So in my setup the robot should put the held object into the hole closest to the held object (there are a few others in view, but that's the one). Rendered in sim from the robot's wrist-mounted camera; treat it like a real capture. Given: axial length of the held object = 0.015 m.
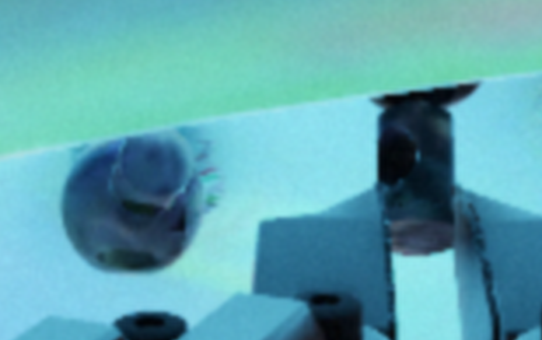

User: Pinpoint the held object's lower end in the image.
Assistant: (414, 102)

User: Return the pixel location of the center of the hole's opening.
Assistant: (416, 88)

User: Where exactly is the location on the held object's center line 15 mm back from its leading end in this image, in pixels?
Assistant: (417, 234)

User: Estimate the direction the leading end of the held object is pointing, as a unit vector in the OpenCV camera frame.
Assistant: [0.00, -0.80, 0.59]

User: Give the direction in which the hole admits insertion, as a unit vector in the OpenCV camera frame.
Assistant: [0.01, -0.80, 0.60]

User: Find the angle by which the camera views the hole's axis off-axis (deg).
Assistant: 62.0°

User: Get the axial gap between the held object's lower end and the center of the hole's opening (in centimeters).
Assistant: 0.16 cm

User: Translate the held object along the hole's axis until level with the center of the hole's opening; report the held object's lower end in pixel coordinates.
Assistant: (414, 88)

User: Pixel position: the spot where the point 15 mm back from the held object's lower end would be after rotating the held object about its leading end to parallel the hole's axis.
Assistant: (416, 234)

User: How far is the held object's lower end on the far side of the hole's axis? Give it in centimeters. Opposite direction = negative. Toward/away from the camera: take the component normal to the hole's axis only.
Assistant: 0.01

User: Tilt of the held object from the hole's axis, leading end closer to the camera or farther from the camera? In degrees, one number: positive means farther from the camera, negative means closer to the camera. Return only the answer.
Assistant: -0.4

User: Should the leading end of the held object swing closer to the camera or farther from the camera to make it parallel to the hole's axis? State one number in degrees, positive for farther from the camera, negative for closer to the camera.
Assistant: 0.4

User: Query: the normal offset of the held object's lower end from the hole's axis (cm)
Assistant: 0.03 cm
